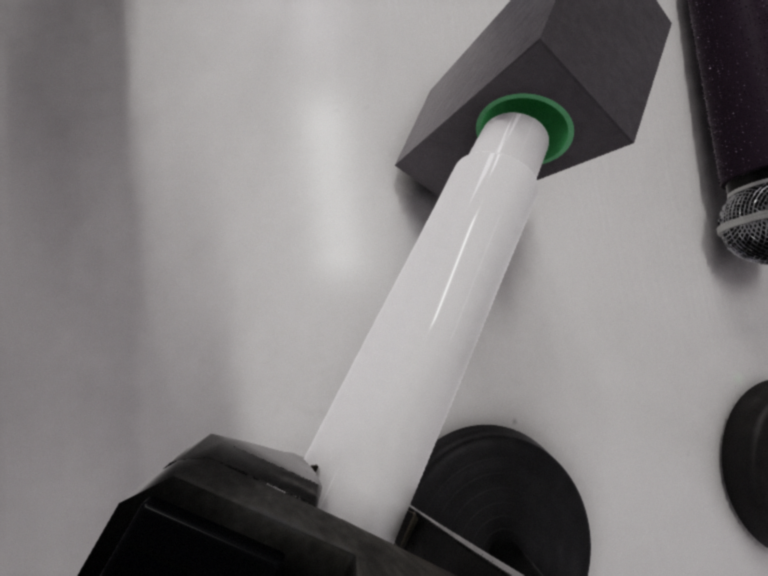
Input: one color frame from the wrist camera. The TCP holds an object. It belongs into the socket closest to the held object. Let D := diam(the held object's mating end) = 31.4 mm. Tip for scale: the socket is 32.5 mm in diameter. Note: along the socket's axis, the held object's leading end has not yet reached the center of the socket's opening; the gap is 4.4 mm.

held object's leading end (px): (514, 138)
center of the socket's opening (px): (521, 134)
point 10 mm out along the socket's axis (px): (513, 155)
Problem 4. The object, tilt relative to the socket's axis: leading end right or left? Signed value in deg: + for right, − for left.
2.6
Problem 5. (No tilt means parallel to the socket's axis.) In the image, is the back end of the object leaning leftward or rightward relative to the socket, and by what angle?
Leftward, 2.6°
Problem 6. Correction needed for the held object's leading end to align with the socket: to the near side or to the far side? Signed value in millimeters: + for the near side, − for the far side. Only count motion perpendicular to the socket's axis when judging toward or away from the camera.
-1.9
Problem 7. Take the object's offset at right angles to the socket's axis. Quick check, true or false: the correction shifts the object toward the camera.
False
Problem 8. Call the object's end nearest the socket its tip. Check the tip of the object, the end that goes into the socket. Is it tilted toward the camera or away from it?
Away from it
